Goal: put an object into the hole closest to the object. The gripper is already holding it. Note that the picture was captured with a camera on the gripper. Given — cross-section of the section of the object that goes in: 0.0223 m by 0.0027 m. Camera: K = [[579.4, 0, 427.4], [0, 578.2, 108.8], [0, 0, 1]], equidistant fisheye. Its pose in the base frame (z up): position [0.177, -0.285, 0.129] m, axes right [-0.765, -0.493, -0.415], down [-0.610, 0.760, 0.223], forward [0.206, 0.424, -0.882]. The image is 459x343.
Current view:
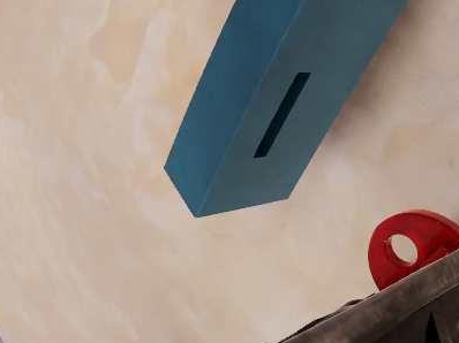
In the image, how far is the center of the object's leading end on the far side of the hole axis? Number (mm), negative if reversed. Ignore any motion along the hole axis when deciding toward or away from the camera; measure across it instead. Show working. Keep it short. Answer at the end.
Leading end at (379, 223), hole at (280, 116)
Gap along the axis ≈ 32.8 mm
Pushed straight in, it lands at (281, 108)
Its miss has a component of 6.1 px nearer to the camera
Scale that way ≈ 2.59 px/mm
Offset = 6.1 / 2.59 = 2.4 mm
So: -2.4
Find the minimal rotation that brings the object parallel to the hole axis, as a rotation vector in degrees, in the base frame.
[1, 11, 5]
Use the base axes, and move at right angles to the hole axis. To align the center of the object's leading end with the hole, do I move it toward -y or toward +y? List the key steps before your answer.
Move to the right ≈ -1.2 mm, along [-0.14, -0.77, -0.62]
Move further from the camera ≈ 2.4 mm, along [-0.17, 0.64, -0.75]
y: -1.2 × -0.77 + 2.4 × 0.64 = 2.5 mm
So: +y
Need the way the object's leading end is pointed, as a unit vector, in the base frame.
[1.00, -0.08, -0.03]
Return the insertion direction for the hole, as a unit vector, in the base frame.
[0.98, 0.00, -0.22]
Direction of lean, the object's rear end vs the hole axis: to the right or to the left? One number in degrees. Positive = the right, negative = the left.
3
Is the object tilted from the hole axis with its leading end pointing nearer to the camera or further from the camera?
nearer
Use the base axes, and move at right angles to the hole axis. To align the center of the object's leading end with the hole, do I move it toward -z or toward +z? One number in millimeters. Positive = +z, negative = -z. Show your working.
Move to the right ≈ -1.2 mm, along [-0.14, -0.77, -0.62]
Move further from the camera ≈ 2.4 mm, along [-0.17, 0.64, -0.75]
z: -1.2 × -0.62 + 2.4 × -0.75 = -1.1 mm
So: -1.1
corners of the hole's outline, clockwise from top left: (297, 72), (311, 72), (265, 156), (252, 158)
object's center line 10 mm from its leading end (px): (418, 262)
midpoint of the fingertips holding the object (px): (409, 263)
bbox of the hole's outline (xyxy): [252, 72, 311, 158]
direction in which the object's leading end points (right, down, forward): [-0.71, -0.68, 0.19]
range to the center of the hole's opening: 12.3 cm
